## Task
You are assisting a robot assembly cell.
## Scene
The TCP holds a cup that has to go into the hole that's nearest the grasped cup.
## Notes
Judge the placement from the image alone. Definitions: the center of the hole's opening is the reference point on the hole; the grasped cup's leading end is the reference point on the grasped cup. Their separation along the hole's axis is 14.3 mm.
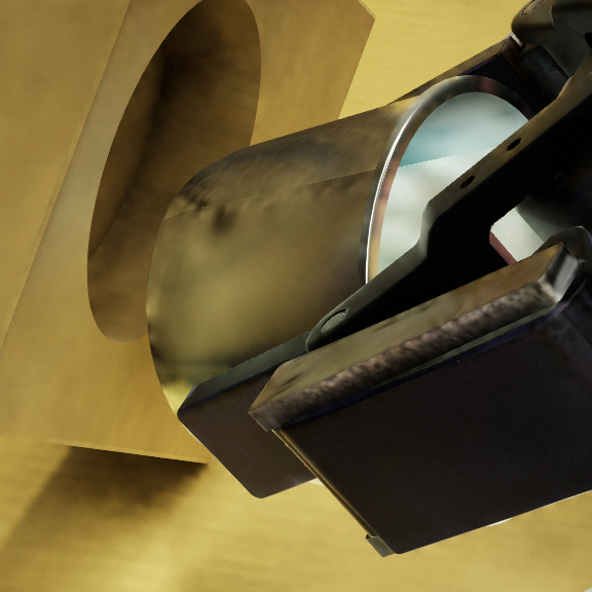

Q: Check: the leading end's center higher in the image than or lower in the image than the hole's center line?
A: lower

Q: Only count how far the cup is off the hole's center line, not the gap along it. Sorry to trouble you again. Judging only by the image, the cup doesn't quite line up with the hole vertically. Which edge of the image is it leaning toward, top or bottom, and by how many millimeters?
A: Bottom, 21.1 mm

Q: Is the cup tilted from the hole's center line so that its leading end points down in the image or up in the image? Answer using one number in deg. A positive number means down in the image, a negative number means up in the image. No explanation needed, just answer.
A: 18

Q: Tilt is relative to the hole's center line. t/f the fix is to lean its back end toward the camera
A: false

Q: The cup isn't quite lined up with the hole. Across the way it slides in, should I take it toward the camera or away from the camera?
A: toward

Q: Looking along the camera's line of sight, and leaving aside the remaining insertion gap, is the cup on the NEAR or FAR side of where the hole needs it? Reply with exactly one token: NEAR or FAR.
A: FAR
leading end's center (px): [234, 309]
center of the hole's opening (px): [179, 170]
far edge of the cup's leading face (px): [317, 320]
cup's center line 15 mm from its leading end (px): [298, 307]
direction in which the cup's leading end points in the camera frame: [-0.84, 0.00, 0.53]
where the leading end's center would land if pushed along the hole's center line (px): [168, 284]
